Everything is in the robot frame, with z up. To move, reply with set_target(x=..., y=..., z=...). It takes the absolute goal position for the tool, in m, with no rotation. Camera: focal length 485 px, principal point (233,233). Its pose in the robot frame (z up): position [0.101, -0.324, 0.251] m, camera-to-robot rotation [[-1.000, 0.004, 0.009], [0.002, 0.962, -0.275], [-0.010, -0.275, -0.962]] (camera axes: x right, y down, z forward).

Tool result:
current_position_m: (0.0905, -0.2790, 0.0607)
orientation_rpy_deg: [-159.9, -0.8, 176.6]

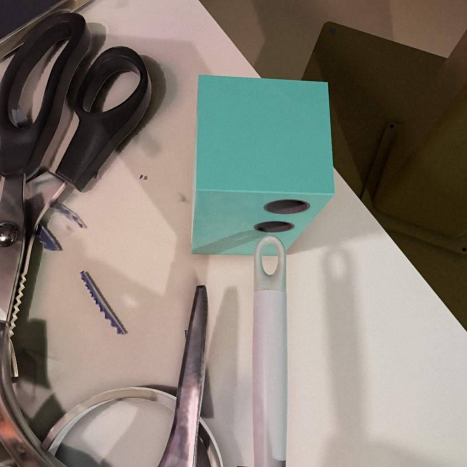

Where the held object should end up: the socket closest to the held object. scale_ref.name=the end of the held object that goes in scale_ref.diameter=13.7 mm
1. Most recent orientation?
[-159.9, -0.8, 176.6]

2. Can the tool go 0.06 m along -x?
set_target(x=0.0305, y=-0.2790, z=0.0607)
